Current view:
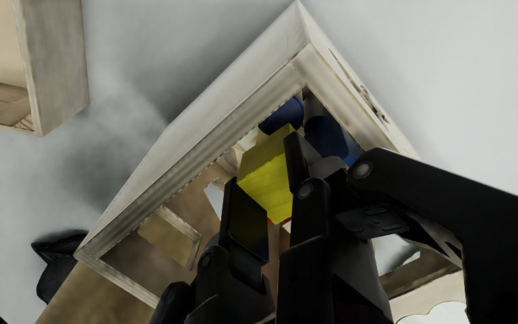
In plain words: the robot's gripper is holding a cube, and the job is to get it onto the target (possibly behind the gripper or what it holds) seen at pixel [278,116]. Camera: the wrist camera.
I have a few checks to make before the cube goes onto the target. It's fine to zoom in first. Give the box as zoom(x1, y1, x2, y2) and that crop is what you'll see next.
zoom(170, 60, 340, 230)
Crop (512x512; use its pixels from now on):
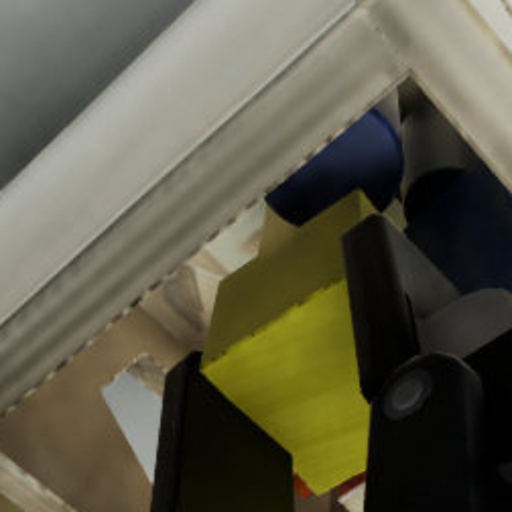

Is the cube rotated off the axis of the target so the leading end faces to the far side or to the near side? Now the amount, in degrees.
Far side, 2°

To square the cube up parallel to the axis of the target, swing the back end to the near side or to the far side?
Far side

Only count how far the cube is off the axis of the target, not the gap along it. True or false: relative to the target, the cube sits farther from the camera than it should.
True

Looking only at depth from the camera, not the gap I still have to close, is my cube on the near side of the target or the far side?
It's on the far side.

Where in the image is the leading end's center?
(338, 297)

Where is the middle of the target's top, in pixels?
(328, 168)

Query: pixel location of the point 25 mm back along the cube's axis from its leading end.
(337, 380)

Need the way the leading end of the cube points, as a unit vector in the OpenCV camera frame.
[0.06, -0.49, 0.87]

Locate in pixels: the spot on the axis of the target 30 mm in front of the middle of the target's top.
(323, 240)

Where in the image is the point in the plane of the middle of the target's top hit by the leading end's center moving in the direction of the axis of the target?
(340, 216)
